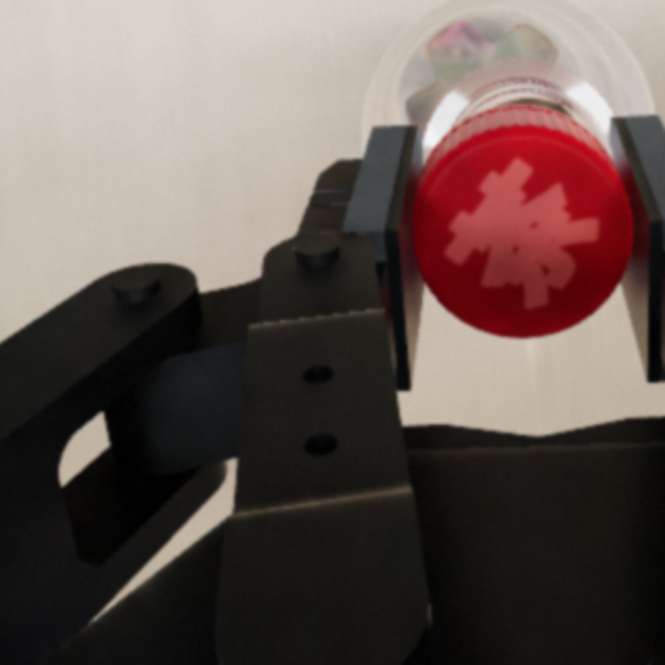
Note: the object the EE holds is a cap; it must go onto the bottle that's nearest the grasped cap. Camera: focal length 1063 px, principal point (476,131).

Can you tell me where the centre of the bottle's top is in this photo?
(529,173)

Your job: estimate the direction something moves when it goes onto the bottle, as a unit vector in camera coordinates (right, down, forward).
[-0.01, -0.09, 1.00]

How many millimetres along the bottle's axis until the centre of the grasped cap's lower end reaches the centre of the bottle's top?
Can't tell exactly from nearly end-on: probably 0 to 14 mm. A side view would settle it.

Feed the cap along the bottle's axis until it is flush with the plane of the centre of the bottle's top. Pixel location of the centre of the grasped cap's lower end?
(517,202)

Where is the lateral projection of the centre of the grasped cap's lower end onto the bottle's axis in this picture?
(530,175)

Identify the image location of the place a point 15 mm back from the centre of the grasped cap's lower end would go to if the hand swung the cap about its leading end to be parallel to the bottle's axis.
(524,223)

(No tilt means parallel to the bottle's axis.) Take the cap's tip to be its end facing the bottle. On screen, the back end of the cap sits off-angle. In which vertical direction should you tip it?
Up

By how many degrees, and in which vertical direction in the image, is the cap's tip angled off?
5.9° up

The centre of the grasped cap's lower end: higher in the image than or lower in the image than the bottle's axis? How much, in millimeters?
lower, 4 mm

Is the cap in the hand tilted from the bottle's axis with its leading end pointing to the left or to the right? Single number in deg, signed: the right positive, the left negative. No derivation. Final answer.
+1.3

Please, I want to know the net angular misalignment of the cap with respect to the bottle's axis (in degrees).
6.1°
